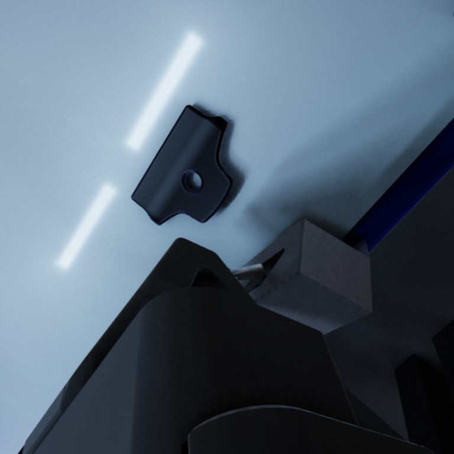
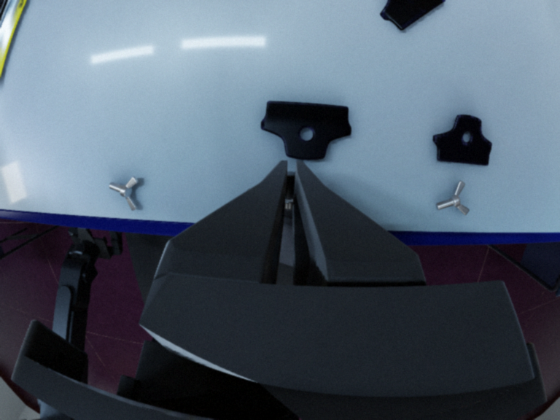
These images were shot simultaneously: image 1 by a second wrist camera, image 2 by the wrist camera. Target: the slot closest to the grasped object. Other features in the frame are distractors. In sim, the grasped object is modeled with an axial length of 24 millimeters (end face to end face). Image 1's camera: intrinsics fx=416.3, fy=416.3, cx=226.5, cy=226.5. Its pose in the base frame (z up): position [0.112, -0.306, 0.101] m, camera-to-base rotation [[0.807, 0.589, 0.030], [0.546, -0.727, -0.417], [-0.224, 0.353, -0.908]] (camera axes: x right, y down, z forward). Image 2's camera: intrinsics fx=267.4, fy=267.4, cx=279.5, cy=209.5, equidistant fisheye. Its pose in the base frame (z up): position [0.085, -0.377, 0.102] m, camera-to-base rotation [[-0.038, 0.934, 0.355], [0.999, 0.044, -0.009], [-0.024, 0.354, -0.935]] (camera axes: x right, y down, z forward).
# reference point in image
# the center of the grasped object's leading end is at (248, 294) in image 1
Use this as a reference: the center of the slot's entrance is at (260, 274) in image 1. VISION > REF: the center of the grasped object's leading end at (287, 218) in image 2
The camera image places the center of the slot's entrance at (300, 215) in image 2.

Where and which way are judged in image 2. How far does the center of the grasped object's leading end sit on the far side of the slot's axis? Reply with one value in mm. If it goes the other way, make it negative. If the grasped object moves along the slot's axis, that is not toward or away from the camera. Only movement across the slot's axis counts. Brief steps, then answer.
Image 2: leading end at (287, 218), slot at (300, 215)
Image 1: leading end at (248, 294), slot at (260, 274)
Let g be the gap along the axis, d the offset away from image 2's camera, and s the offset to the right in image 2
s ≈ -6.3 mm
In image 2 it looks -2.0 mm out along the axis: 0.78 g + 0.62 d + 0.02 s = -2.0
In image 1 it looks 7.4 mm across the axis (down is positive): -0.54 d - 0.84 s = 7.4
Solving: g = 0.7 mm, d = -3.9 mm
So: -3.9
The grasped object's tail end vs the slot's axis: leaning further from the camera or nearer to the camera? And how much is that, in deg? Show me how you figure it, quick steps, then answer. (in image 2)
Leading end at (287, 218)
20 mm back along its center line: (290, 181)
If it were straight, that would be at (289, 182)
The difference has a component of 1.1 px further from the camera
At about 1.2 px/mm, that's 1.1 / 1.2 = 0.9 mm
Its tail end leans asin(0.9 / 20) = 3° that way, so its leading end points nearer to the camera
So: 3° further
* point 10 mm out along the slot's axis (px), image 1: (234, 261)
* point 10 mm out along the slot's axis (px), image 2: (302, 198)
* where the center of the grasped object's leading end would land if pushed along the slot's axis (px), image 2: (287, 219)
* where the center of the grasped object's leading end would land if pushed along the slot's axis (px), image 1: (250, 294)
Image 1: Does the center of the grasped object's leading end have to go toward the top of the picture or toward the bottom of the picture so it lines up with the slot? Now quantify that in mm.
7.4 mm up
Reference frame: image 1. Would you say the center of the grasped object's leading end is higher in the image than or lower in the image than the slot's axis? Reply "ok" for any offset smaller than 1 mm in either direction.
lower
